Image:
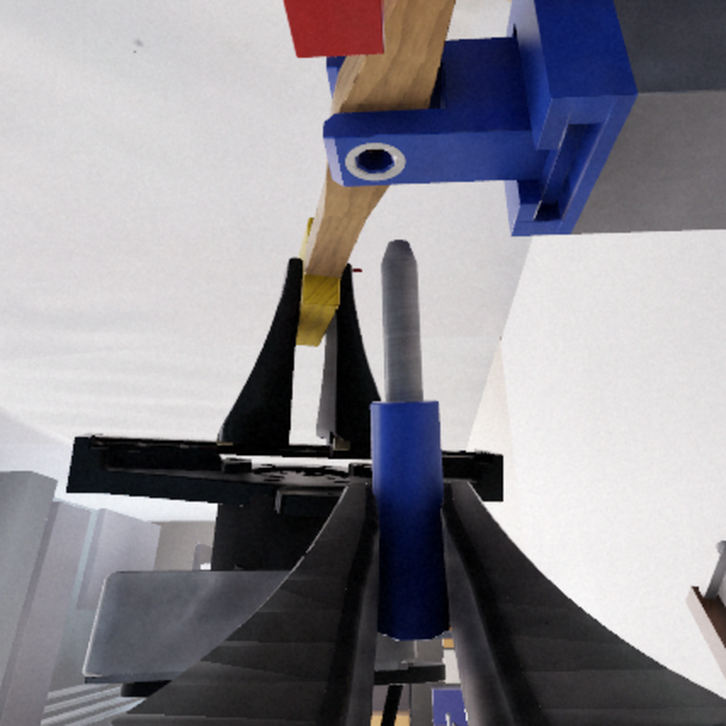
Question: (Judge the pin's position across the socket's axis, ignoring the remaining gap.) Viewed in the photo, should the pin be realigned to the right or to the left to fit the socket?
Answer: Left
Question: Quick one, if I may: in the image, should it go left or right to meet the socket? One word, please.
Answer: left
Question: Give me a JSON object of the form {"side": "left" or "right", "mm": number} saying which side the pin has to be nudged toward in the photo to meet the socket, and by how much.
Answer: {"side": "left", "mm": 4.9}
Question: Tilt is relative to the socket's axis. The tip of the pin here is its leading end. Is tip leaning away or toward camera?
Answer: toward
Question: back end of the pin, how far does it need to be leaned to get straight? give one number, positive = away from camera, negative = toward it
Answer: -15°
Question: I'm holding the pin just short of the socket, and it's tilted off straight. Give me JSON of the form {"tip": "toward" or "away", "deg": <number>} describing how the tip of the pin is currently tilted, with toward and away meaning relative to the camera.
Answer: {"tip": "toward", "deg": 15}
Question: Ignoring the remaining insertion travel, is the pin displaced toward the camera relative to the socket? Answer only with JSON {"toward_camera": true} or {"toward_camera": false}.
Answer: {"toward_camera": true}
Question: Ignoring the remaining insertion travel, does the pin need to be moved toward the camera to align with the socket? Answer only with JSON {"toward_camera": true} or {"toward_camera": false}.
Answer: {"toward_camera": false}
